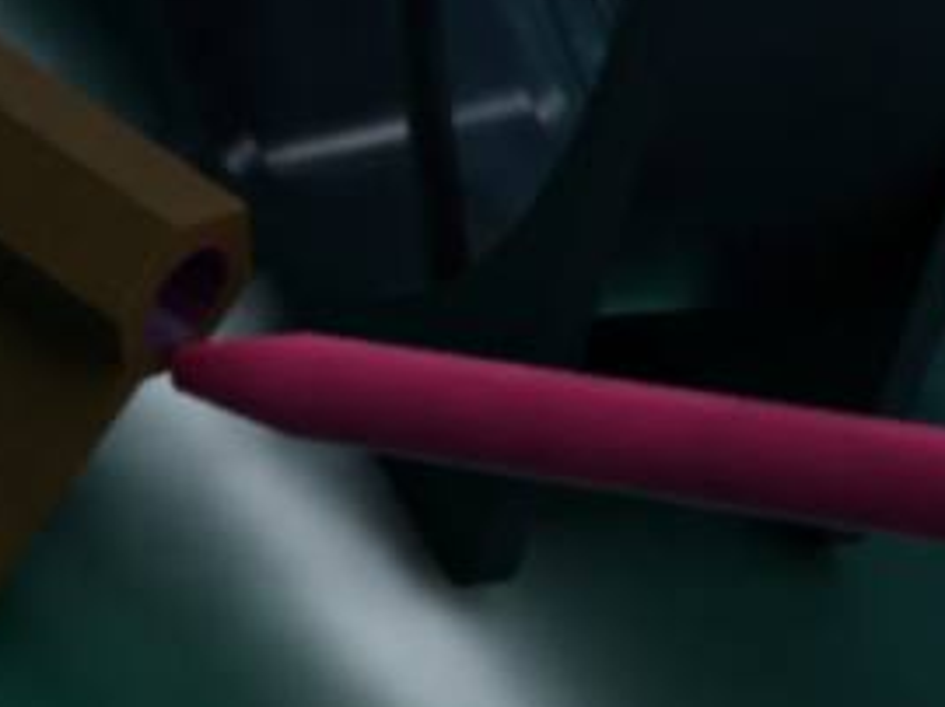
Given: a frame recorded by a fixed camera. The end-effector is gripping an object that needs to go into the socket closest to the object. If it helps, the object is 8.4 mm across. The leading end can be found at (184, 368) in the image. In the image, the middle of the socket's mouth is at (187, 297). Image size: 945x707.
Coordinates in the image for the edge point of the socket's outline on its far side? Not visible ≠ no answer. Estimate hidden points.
(209, 312)
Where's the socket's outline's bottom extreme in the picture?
(153, 345)
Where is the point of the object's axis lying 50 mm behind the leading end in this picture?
(719, 451)
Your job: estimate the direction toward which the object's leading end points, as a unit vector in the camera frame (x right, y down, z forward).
[-0.87, -0.12, 0.48]
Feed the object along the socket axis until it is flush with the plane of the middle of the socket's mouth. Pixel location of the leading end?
(168, 357)
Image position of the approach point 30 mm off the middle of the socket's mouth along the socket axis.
(472, 492)
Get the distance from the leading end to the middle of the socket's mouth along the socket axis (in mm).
1.7 mm
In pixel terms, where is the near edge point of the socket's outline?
(164, 281)
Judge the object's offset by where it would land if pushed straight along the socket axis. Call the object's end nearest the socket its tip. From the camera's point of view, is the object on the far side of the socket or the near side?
The far side
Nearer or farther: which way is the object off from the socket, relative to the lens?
Farther
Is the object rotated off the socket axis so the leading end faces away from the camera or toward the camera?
Away
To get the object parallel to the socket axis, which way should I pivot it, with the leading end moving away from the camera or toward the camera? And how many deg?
Toward, 12°
